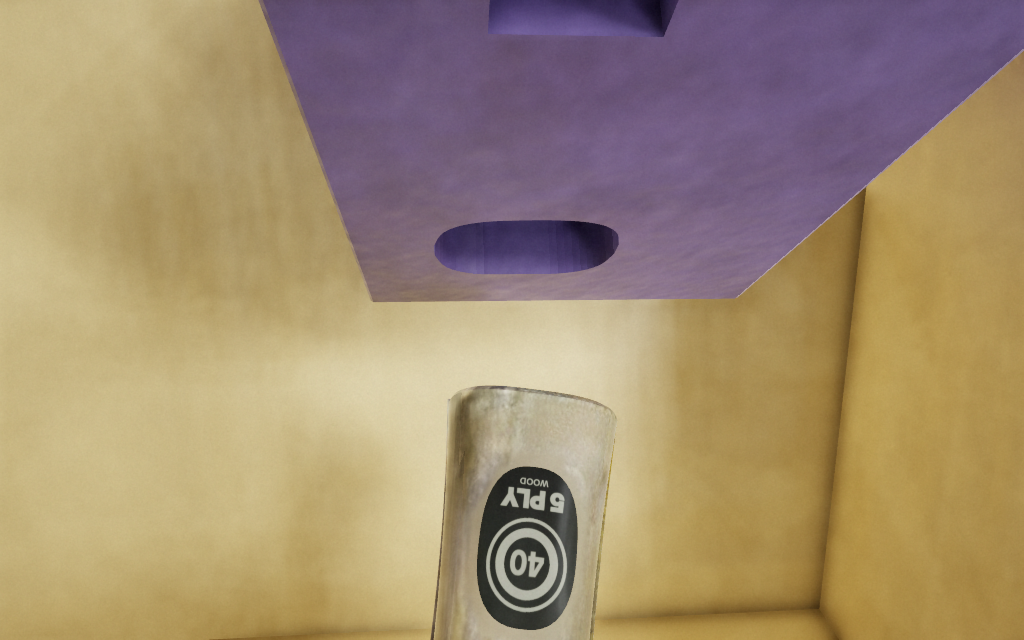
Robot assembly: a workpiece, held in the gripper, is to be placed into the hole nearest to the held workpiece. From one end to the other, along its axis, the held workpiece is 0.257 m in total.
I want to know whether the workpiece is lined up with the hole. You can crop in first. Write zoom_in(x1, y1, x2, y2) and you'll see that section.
zoom_in(320, 120, 840, 640)
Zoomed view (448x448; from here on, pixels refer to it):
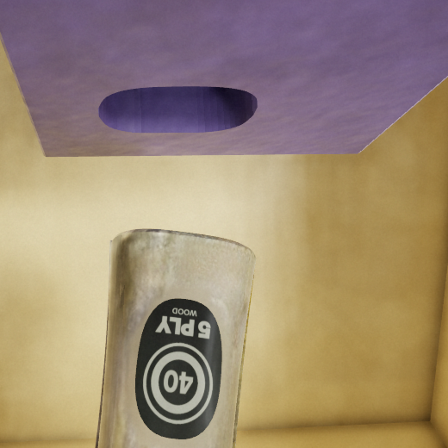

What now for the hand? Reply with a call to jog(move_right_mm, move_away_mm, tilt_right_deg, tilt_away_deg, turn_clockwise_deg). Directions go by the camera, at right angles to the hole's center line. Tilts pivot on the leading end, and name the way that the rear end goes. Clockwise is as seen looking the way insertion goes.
jog(0.2, -4.8, 8, 14, 0)
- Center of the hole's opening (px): (177, 112)
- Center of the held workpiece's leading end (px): (182, 250)
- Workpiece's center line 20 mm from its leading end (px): (172, 336)
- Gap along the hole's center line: 32.3 mm
